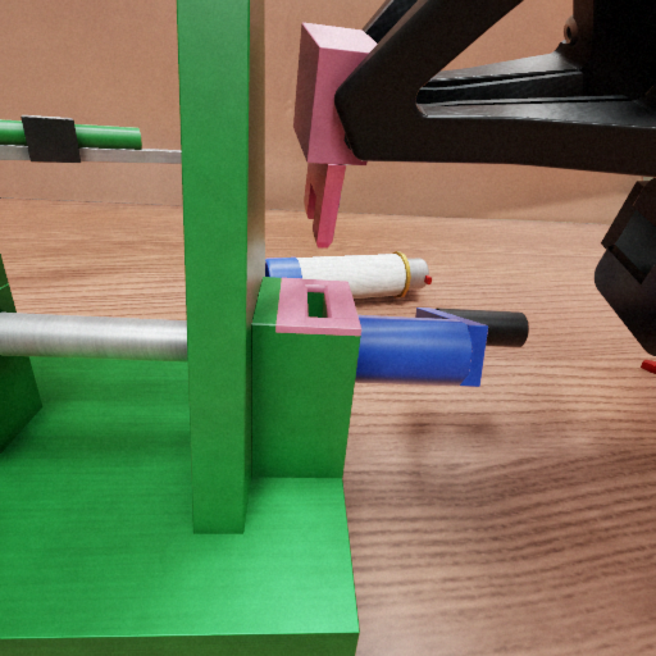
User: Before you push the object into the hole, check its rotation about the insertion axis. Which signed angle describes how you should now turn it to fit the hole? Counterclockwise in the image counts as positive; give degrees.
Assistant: -10.9°
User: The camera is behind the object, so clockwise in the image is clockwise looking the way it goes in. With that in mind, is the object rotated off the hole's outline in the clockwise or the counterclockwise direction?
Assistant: It's rotated off in the counterclockwise direction.
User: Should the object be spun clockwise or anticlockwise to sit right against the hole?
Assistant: clockwise
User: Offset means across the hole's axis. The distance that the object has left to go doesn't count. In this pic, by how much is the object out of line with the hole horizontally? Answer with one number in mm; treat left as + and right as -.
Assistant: +2 mm
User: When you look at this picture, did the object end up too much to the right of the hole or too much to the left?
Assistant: left
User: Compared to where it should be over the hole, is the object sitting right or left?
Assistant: left
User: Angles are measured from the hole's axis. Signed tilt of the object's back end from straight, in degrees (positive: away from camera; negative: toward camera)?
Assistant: -18.2°
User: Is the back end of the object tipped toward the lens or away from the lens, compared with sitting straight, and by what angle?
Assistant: Toward the lens, 18.2°
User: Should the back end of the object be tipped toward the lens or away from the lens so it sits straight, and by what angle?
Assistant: Away from the lens, 18.2°
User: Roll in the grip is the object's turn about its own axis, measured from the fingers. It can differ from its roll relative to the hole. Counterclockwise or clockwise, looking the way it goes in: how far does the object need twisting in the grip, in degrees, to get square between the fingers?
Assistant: clockwise, 9.2 degrees
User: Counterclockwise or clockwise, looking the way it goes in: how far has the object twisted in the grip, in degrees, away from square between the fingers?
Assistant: counterclockwise, 9.2 degrees
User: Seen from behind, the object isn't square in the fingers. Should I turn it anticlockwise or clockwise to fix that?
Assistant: clockwise
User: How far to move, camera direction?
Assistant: 13 mm toward the camera.
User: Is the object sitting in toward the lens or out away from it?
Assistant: out
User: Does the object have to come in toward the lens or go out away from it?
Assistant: in
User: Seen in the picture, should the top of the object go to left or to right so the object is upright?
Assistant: left
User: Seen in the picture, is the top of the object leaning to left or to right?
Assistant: right
